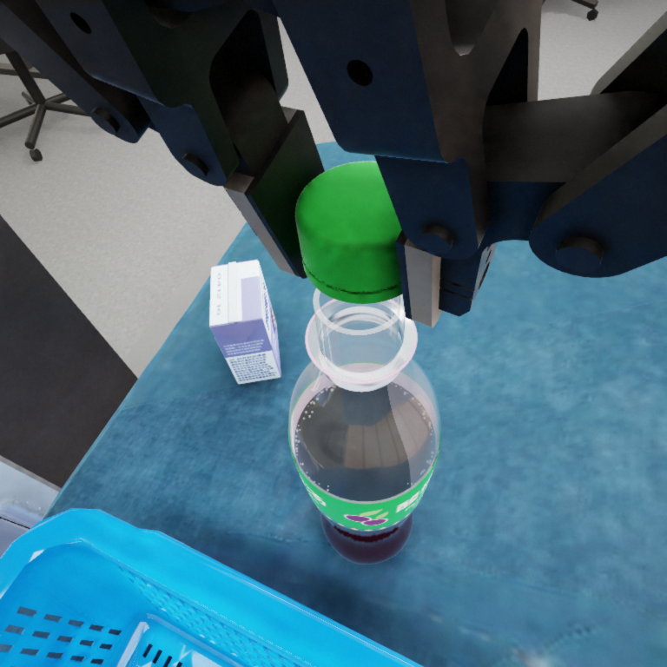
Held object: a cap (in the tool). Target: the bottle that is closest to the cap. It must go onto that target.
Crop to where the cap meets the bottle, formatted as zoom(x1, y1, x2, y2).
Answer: zoom(280, 150, 540, 410)
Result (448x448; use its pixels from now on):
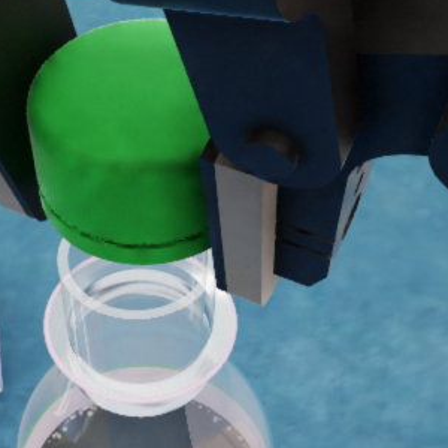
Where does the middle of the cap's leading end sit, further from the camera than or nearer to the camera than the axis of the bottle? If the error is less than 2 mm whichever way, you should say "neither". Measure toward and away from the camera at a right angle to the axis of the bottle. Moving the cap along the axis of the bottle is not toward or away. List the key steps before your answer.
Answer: Leading end at (146, 181), bottle at (137, 253)
Gap along the axis ≈ 12.3 mm
Pushed straight on, it lands at (147, 239)
Its miss has a component of 14.0 px further from the camera
Scale that way ≈ 4.84 px/mm
Offset = 14.0 / 4.84 = 2.9 mm
Answer: further
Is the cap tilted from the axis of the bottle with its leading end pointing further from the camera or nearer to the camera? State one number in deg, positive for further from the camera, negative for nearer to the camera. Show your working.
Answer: If it were straight, the cap would be seen about 47° from end-on
It's seen about 44° from end-on
Its upper end leans 47 - 44 = 3° nearer to the camera, so its leading end points further from the camera
Answer: 3
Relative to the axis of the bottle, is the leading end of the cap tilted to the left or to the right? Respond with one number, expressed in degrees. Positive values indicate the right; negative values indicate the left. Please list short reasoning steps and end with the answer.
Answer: Leading end at (146, 181)
10 mm back along its center line: (144, 127)
If it were straight, that would be at (145, 125)
The difference has a component of 1.3 px to the left
At about 7.59 px/mm, that's 1.3 / 7.59 = 0.2 mm
Its upper end leans asin(0.2 / 10) = 1° that way, so its leading end points to the right
Answer: 1
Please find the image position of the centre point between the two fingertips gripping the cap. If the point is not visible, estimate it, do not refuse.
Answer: (151, 180)
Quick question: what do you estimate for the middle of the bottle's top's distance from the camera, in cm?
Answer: 11.6 cm
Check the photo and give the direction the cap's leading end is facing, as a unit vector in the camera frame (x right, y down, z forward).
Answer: [0.09, 0.56, 0.82]
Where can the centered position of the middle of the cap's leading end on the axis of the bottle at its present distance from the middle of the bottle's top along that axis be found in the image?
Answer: (135, 196)
